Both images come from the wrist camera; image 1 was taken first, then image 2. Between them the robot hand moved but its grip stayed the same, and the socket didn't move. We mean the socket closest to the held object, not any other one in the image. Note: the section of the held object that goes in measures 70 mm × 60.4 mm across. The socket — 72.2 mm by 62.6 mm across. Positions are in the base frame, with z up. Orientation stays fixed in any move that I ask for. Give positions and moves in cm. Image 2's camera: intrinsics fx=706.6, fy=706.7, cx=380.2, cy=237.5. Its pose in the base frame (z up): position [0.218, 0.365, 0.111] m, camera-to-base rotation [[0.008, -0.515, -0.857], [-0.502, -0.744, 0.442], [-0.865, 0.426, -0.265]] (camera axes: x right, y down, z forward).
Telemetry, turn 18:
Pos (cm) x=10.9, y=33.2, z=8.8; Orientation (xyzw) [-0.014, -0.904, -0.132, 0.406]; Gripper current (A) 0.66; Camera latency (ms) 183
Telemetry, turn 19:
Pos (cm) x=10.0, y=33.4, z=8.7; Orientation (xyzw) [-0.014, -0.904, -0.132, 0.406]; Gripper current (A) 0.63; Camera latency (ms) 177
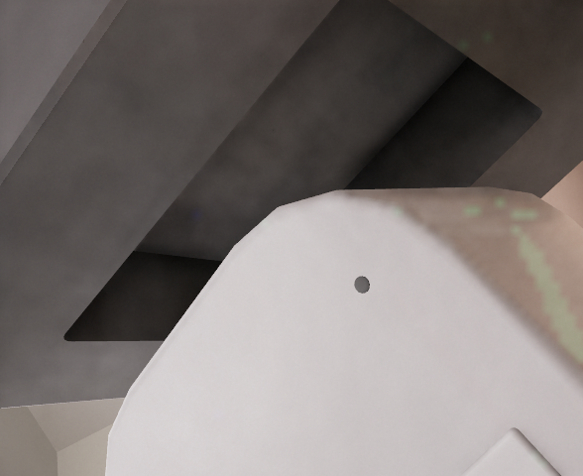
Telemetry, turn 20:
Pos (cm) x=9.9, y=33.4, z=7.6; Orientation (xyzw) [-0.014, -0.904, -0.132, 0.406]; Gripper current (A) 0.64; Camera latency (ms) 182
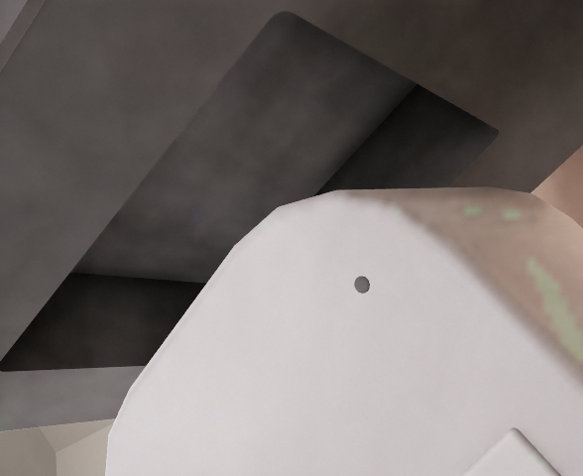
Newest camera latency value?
182 ms
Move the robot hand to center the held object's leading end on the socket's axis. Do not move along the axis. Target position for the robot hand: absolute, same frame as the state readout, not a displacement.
x=10.2, y=33.4, z=7.6
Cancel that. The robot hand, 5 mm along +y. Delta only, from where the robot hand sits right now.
x=0.0, y=0.5, z=0.0
